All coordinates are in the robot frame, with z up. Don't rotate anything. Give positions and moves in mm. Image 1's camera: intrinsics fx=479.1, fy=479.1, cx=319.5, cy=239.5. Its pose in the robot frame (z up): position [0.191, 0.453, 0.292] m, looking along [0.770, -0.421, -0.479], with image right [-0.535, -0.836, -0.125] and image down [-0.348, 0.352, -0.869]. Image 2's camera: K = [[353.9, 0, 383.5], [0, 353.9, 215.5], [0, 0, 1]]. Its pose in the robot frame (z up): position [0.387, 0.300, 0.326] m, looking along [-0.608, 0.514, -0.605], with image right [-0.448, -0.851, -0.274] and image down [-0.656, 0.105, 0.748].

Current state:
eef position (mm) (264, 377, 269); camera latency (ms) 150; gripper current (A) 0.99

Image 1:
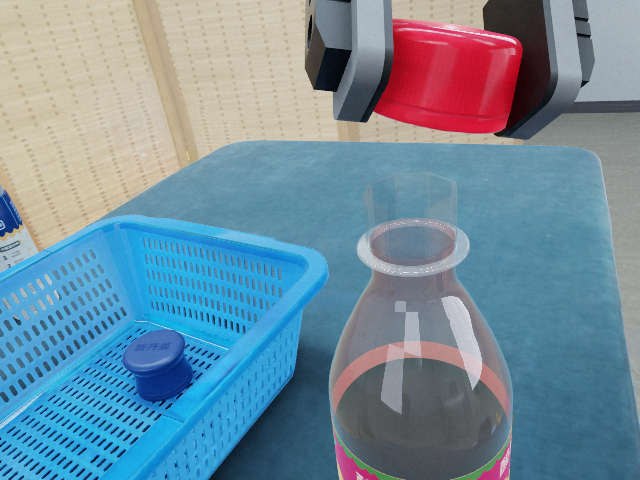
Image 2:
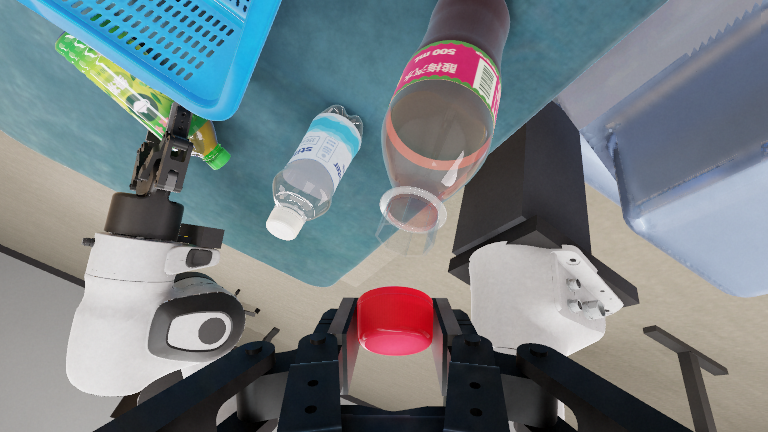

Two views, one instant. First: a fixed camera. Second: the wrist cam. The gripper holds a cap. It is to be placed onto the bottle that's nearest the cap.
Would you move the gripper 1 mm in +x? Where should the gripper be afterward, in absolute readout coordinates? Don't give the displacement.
(265, 377, 269)
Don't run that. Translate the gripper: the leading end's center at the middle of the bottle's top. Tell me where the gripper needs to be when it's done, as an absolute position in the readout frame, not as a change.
(277, 373, 246)
